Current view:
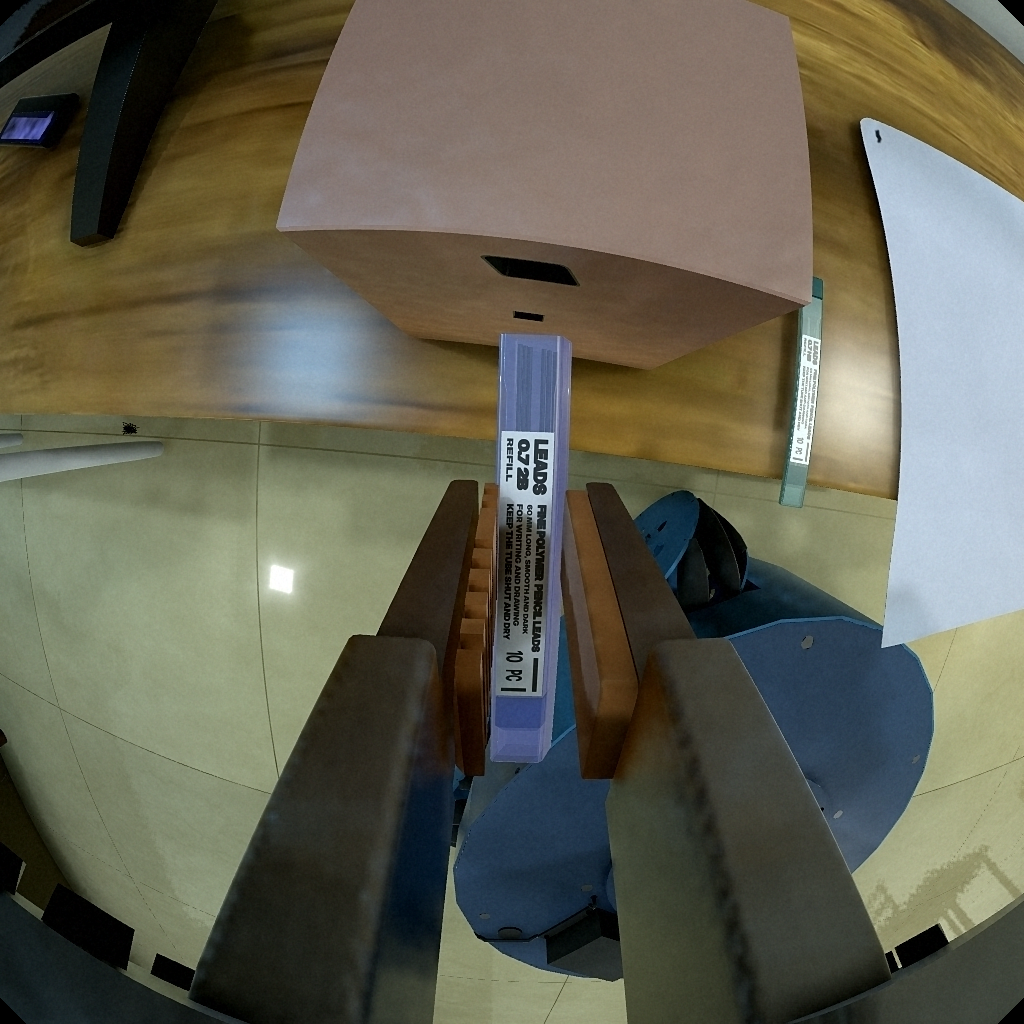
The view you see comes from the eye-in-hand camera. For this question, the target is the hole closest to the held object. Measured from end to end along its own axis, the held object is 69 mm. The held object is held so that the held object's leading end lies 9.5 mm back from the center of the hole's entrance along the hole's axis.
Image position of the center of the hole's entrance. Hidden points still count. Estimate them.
(532, 270)

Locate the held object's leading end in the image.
(536, 337)

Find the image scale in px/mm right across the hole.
7.0

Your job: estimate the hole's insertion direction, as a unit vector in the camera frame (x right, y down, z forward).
[0.13, -0.98, -0.17]

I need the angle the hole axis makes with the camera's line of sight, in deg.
71°

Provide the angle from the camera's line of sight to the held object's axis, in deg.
78°

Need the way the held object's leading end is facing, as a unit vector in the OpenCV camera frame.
[0.03, -0.99, -0.16]

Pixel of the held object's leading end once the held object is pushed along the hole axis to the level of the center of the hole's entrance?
(545, 276)

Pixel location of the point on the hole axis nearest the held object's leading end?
(524, 332)

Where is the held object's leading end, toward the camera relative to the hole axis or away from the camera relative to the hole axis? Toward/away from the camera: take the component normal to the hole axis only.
Away

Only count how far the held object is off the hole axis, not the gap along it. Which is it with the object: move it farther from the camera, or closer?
Move it closer to the camera, 2 mm.

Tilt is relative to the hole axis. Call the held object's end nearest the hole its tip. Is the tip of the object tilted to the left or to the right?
The tip is tilted to the left.

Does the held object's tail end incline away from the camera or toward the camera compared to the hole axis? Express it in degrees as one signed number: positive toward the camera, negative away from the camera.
+1

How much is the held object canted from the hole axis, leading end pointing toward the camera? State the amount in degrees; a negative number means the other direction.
-1
